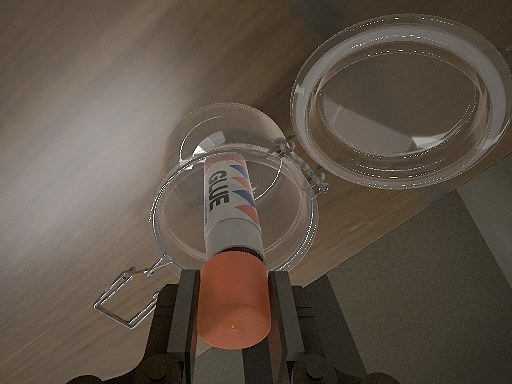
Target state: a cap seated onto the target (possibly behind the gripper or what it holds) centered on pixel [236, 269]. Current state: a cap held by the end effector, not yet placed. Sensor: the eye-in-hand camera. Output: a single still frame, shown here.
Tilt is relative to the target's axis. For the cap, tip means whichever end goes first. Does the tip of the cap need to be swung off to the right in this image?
No.

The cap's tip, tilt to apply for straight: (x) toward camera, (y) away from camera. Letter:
y

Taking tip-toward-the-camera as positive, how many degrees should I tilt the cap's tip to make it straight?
-4 degrees

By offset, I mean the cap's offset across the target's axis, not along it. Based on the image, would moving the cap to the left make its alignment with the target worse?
Yes

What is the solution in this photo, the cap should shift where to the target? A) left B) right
B
